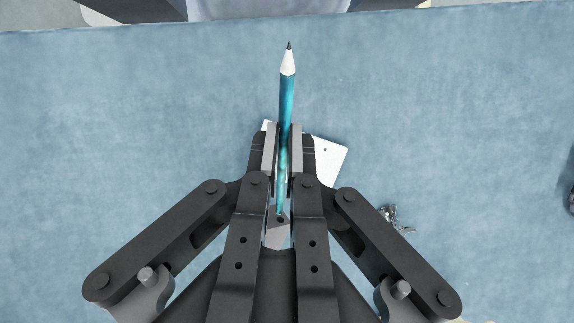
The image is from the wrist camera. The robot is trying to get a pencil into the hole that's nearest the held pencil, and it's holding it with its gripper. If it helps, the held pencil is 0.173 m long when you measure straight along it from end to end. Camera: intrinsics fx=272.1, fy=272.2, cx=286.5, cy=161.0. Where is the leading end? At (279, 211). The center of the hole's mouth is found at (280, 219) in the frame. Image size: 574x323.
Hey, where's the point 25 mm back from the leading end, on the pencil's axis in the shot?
(279, 200)

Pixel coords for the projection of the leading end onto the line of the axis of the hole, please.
(282, 214)

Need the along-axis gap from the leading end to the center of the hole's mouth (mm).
7.1 mm

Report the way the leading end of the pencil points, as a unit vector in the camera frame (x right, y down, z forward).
[-0.05, 0.54, 0.84]

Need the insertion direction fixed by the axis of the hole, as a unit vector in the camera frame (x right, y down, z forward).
[-0.30, 0.81, 0.51]

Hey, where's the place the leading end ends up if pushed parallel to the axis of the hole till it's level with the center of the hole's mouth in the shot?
(277, 217)

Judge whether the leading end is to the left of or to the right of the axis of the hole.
left

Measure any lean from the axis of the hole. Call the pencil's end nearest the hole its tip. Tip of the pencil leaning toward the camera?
No

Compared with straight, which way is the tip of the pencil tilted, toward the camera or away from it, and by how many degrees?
Away from the camera, 27.6°
